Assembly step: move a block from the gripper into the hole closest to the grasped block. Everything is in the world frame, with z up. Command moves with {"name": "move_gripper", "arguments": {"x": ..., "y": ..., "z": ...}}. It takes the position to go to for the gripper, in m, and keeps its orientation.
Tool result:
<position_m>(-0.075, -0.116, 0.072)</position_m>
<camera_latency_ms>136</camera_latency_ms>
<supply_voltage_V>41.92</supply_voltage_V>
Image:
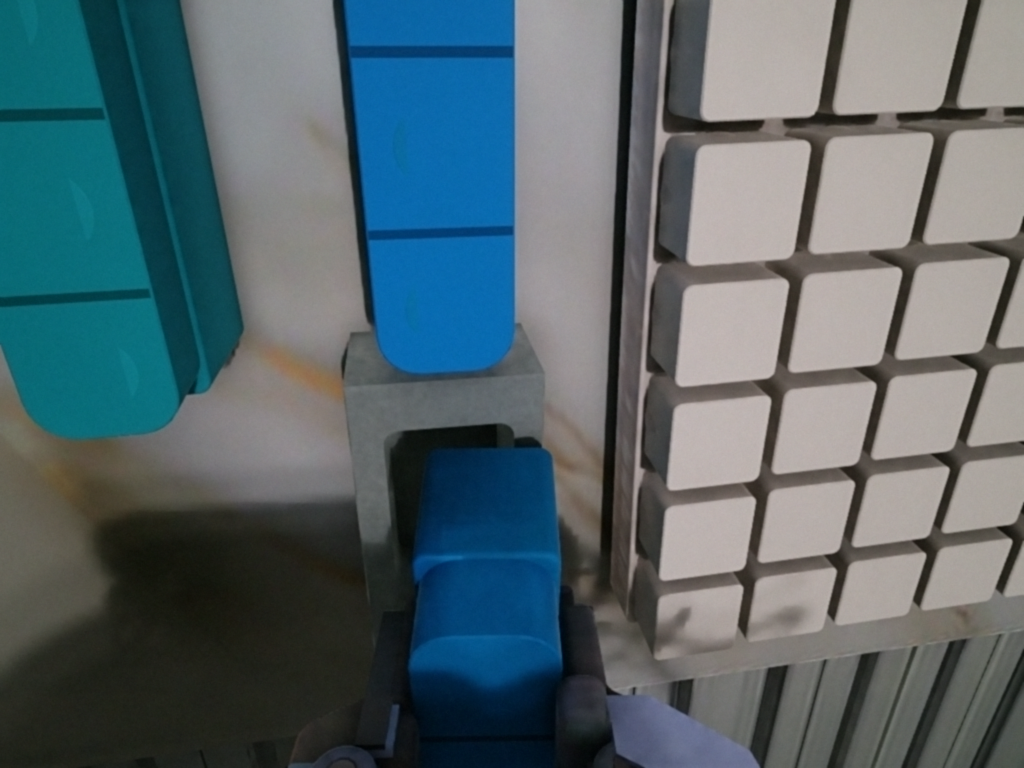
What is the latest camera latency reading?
136 ms
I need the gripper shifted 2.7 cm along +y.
{"name": "move_gripper", "arguments": {"x": -0.075, "y": -0.089, "z": 0.072}}
